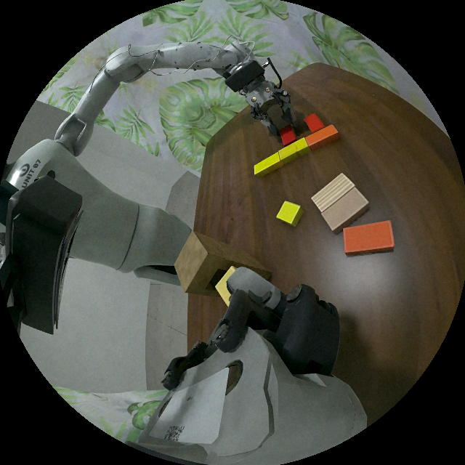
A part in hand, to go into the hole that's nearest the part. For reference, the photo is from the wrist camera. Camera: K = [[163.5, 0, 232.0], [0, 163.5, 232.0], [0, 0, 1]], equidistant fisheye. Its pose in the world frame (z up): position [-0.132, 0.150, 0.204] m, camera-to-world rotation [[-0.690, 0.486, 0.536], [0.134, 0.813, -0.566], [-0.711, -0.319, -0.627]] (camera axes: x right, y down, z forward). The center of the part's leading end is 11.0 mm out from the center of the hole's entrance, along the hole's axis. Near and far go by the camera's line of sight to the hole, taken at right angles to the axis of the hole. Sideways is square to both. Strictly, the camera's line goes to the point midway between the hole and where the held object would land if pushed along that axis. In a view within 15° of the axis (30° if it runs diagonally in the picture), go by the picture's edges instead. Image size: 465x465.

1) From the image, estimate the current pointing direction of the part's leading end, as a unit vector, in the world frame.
[0.55, -0.83, -0.02]

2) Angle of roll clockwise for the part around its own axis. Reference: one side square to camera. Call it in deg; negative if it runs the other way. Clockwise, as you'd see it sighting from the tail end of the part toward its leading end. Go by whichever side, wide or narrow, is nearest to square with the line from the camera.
-21

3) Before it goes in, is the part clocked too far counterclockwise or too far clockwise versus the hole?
clockwise

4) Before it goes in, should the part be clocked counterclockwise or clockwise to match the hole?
counterclockwise

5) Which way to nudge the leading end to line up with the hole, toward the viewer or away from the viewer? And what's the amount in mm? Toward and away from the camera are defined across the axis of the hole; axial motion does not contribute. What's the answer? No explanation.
6 mm away

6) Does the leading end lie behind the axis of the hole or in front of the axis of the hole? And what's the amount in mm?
6 mm in front

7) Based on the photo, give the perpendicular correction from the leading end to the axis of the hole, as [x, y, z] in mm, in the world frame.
[10.5, 6.6, 1.3]

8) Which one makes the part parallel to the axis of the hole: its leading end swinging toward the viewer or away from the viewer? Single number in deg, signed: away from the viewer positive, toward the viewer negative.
-2

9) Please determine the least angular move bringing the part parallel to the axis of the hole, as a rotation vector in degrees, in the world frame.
[-1, -1, -1]
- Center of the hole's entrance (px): (216, 280)
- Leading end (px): (227, 278)
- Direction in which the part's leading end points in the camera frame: [-0.47, -0.40, 0.78]
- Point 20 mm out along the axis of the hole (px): (224, 292)
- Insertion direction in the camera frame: [-0.48, -0.43, 0.76]
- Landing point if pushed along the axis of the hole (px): (222, 271)
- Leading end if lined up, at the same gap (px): (220, 286)
